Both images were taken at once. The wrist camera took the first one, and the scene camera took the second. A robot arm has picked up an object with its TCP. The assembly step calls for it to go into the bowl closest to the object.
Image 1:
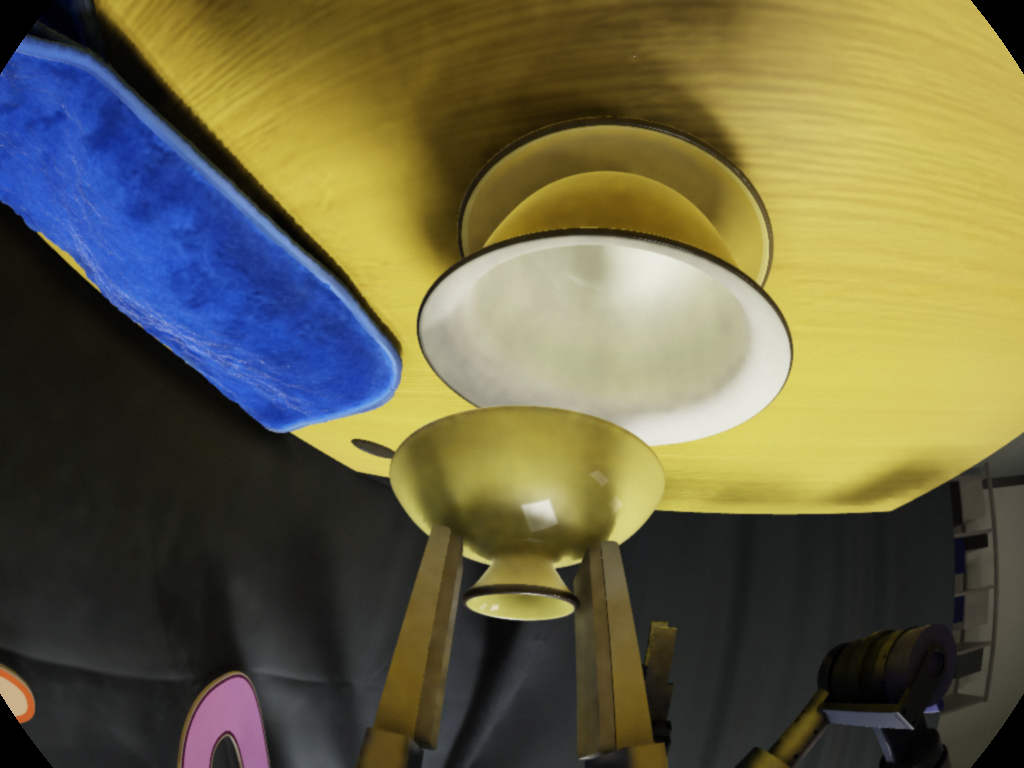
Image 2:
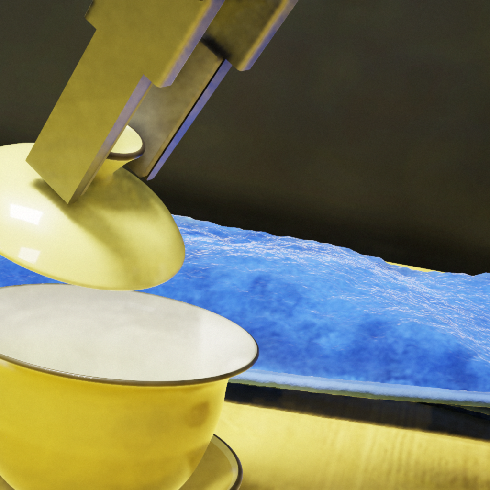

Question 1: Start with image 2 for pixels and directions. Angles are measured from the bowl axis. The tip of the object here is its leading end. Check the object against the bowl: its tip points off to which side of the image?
Left

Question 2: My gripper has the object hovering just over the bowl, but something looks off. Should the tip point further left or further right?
Further right.

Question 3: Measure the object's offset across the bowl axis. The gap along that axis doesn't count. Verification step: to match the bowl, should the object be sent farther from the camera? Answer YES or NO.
NO

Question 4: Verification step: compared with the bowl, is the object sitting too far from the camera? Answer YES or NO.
YES

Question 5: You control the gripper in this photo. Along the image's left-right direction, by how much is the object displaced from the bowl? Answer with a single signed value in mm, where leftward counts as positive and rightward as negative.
+15.8 mm

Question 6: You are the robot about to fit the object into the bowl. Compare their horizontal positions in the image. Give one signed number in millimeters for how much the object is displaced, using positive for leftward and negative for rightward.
+15.8 mm

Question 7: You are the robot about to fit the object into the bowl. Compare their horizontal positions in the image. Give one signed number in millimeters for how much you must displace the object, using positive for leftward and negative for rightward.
-15.8 mm

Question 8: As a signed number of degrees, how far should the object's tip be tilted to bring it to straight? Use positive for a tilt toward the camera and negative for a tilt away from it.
+16°

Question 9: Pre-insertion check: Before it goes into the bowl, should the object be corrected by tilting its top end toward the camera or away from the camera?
Its top end should be tilted 16° away from the camera.
